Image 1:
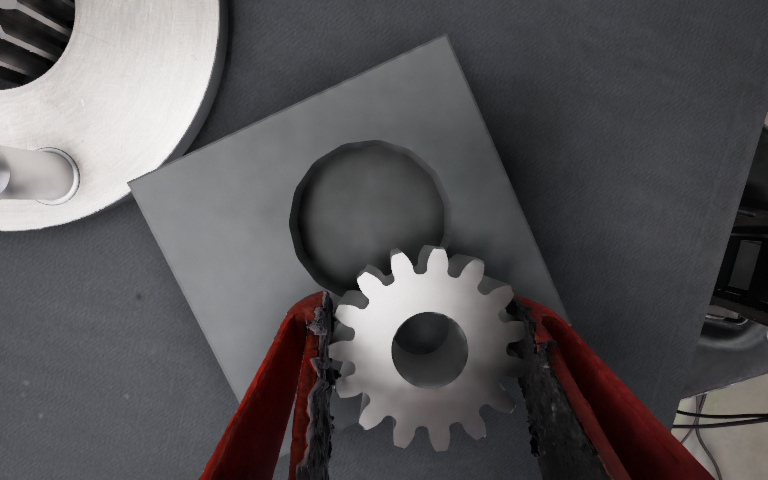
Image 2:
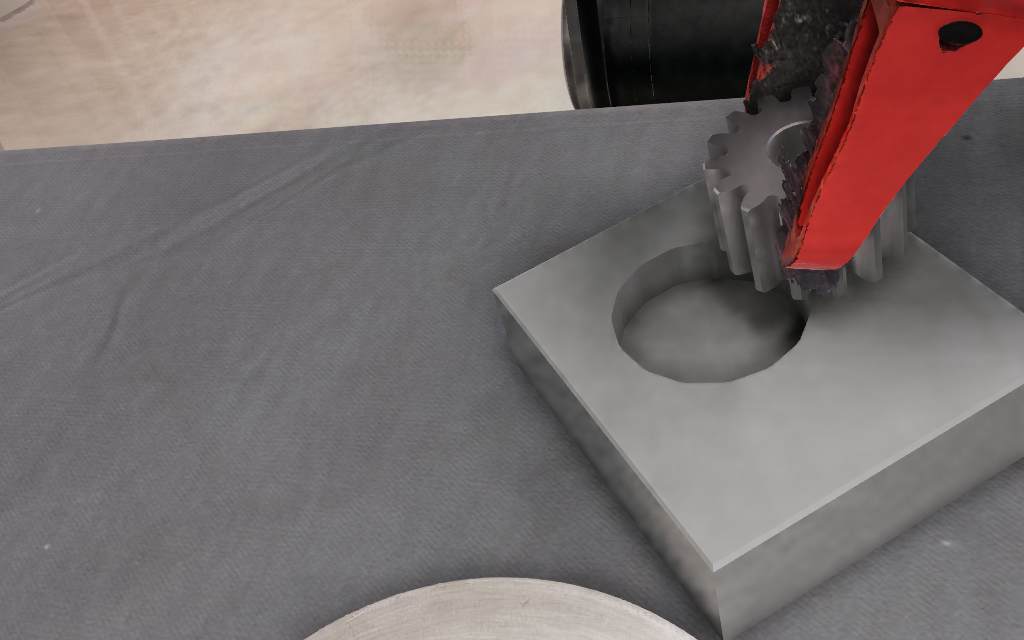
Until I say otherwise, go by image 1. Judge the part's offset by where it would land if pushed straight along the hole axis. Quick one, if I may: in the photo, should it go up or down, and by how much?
Up, 26.8 mm
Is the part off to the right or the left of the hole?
It's off to the right.
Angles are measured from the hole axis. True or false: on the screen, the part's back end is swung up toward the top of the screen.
True
